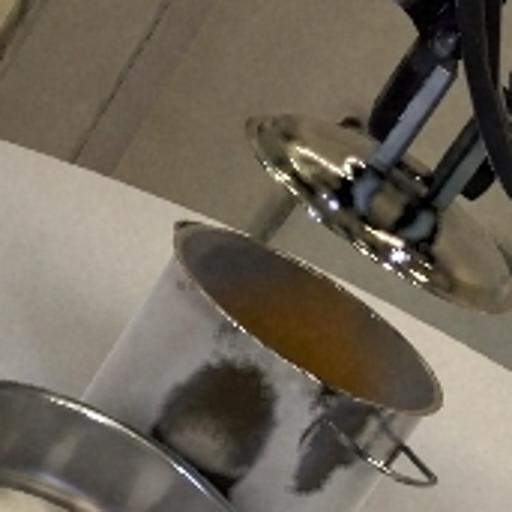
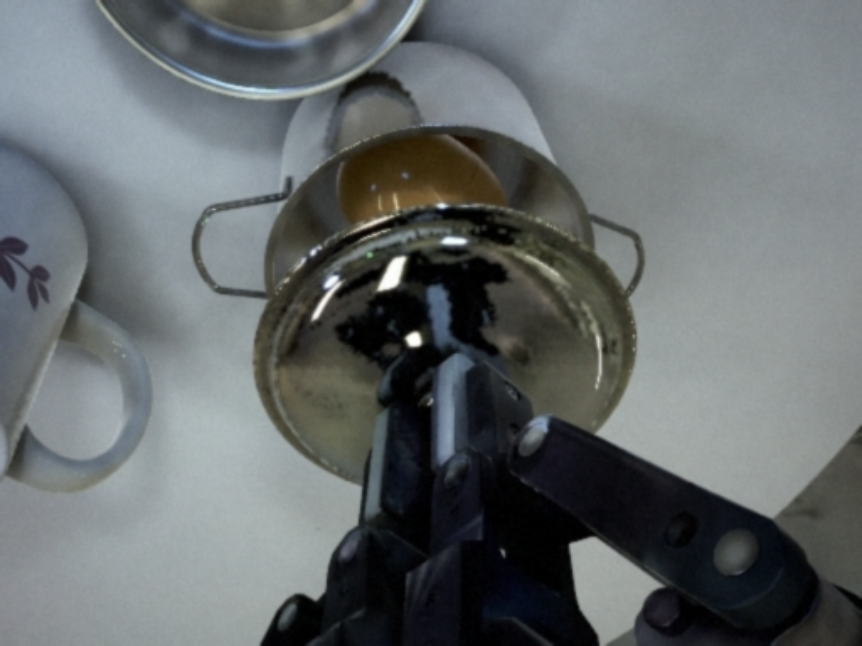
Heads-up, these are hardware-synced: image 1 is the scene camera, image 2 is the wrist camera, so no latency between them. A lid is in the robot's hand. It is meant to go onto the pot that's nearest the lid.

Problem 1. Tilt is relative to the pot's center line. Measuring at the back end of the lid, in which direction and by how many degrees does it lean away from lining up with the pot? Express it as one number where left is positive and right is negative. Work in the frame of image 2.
+2°
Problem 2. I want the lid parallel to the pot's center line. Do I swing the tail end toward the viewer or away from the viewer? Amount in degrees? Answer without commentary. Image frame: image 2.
1° away
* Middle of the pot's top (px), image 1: (312, 317)
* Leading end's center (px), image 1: (383, 213)
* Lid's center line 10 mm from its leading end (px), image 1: (402, 186)
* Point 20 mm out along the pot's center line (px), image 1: (347, 263)
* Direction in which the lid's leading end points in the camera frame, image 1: [-0.57, 0.77, 0.27]
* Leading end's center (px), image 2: (446, 369)
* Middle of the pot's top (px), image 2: (432, 278)
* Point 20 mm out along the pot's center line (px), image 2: (439, 321)
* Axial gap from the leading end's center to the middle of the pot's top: 39.0 mm
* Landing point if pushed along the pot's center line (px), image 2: (431, 278)
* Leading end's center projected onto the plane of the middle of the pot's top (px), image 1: (313, 317)
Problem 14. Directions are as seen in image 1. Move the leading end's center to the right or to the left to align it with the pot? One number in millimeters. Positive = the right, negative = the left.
-0.4
